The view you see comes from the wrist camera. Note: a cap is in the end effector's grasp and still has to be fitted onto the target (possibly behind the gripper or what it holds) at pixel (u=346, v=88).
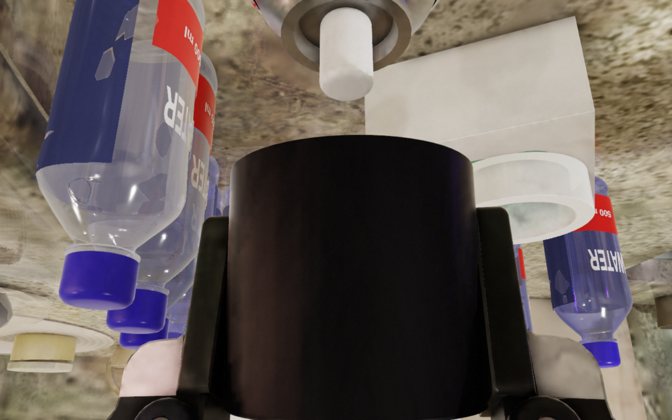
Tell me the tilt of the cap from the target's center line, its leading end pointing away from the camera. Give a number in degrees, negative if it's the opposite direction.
-9
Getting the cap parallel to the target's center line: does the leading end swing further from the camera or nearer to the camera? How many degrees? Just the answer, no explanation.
9° further
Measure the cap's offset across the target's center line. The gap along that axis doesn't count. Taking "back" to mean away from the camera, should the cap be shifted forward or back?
forward
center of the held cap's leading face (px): (351, 176)
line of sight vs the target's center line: 55°
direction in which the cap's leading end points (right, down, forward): [-0.01, -0.97, 0.23]
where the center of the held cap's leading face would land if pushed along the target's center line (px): (350, 101)
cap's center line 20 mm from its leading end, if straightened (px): (352, 265)
